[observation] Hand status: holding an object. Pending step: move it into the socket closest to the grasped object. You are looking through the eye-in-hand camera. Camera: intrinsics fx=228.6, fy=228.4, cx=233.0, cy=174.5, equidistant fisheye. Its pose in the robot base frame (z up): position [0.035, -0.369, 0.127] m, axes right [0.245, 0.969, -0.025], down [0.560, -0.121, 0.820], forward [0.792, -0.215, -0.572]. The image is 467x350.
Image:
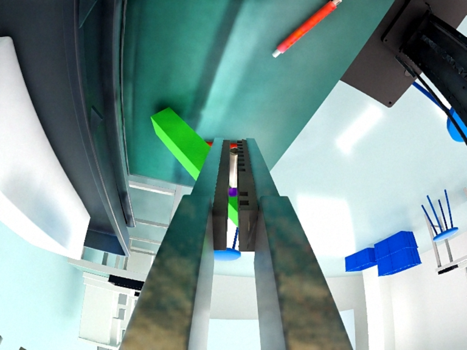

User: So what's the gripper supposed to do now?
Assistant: Tilt the object's back end 2.8° to the near side, pivoting on its leading end. Shift the object 4.7 mm to the far side. Then push it straight in.

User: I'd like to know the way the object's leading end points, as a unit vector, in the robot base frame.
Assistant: [0.97, -0.26, 0.05]

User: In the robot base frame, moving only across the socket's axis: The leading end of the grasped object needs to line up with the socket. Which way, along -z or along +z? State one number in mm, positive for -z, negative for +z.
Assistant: 4.7

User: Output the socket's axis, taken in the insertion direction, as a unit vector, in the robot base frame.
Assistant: [0.97, -0.26, 0.00]
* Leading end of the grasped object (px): [233, 184]
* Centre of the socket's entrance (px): [232, 191]
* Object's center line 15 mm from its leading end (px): [234, 161]
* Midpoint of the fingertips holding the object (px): [234, 152]
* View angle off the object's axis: 35.3°
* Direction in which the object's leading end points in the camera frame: [-0.01, 0.61, 0.79]
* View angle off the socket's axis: 30.6°
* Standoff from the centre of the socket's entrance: 14.5 mm
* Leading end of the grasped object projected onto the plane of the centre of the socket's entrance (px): [233, 200]
